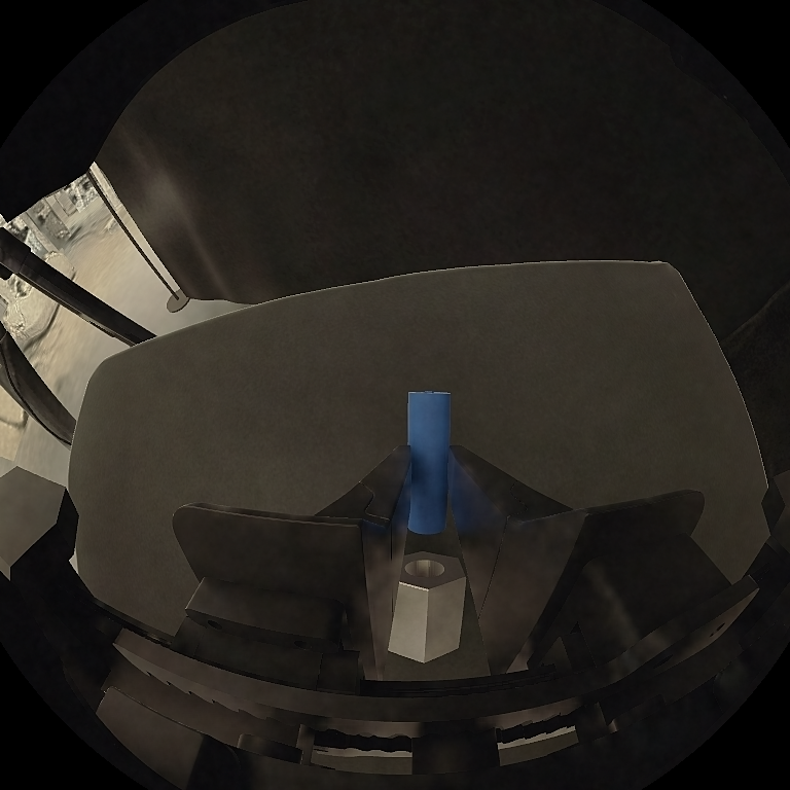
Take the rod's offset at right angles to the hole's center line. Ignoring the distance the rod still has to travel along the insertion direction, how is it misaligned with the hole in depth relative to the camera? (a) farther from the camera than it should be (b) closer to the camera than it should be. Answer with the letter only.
b
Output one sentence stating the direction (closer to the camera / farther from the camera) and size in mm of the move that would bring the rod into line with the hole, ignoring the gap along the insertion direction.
Move it 9.2 mm farther from the camera.
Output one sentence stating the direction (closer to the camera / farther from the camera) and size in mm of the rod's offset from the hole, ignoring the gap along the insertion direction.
The rod is 9.2 mm closer to the camera.
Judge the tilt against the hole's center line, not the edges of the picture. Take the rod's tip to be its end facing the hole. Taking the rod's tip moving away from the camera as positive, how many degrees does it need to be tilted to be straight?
-6°
